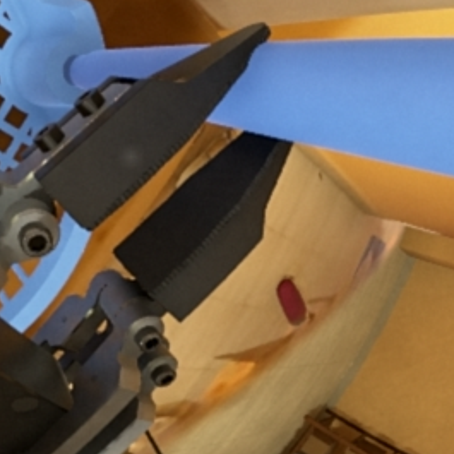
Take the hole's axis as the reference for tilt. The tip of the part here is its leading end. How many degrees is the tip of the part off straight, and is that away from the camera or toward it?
6°, away from the camera

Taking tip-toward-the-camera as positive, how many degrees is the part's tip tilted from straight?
-6 degrees

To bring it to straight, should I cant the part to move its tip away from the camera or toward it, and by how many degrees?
Tip toward the camera, 6°

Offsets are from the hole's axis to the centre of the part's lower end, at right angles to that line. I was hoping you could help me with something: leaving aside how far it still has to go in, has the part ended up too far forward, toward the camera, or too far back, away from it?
forward

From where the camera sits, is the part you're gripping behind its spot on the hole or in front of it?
In front

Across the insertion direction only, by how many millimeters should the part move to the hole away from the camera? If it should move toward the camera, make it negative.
+2 mm
